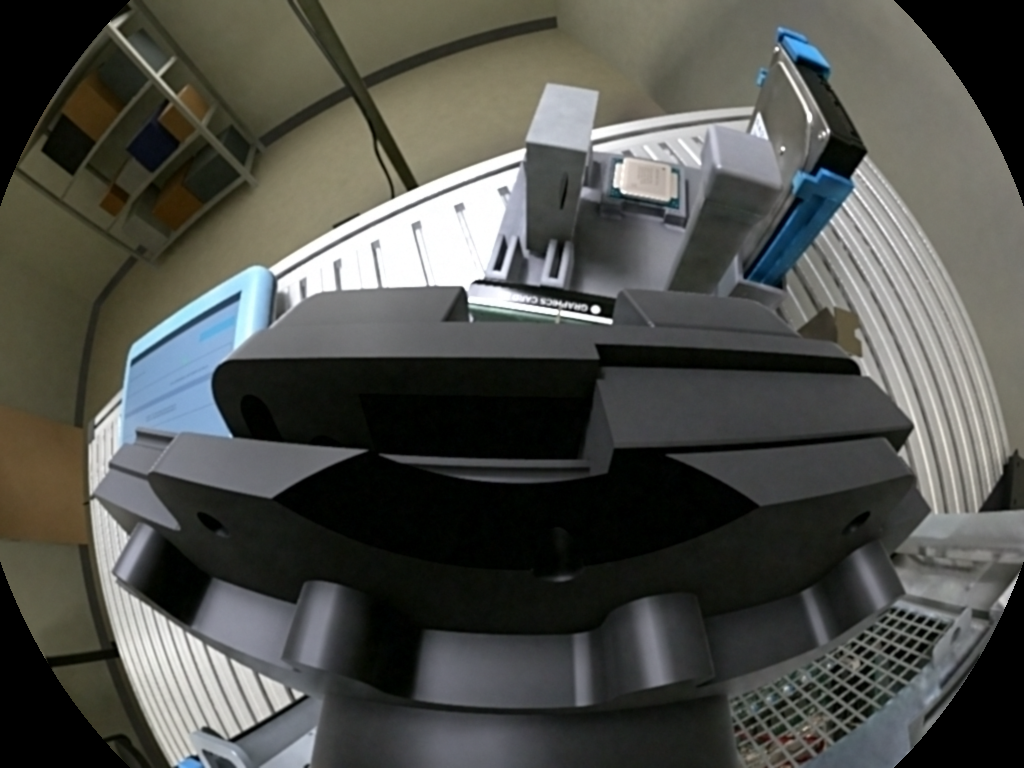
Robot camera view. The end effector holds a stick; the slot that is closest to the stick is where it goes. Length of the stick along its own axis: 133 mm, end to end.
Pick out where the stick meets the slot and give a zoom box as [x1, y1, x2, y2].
[380, 100, 690, 410]
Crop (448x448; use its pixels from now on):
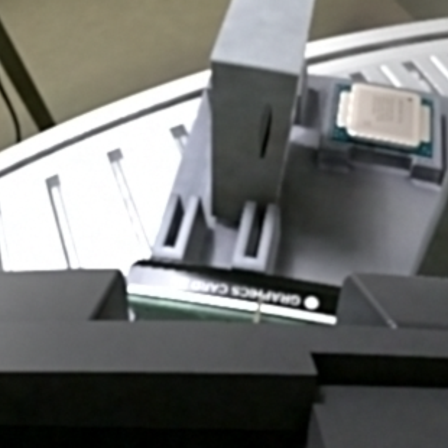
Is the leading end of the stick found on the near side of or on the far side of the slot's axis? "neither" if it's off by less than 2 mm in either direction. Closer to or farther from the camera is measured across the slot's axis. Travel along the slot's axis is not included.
Near side
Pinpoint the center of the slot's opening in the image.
[264, 132]
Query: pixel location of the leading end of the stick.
[256, 319]
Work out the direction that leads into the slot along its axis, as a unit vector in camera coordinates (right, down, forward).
[0.23, -0.95, 0.22]
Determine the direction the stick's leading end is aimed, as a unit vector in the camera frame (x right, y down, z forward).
[0.23, -0.95, 0.22]
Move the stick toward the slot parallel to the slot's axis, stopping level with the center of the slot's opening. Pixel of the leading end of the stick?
[296, 125]
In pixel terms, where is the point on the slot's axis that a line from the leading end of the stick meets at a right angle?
[219, 320]
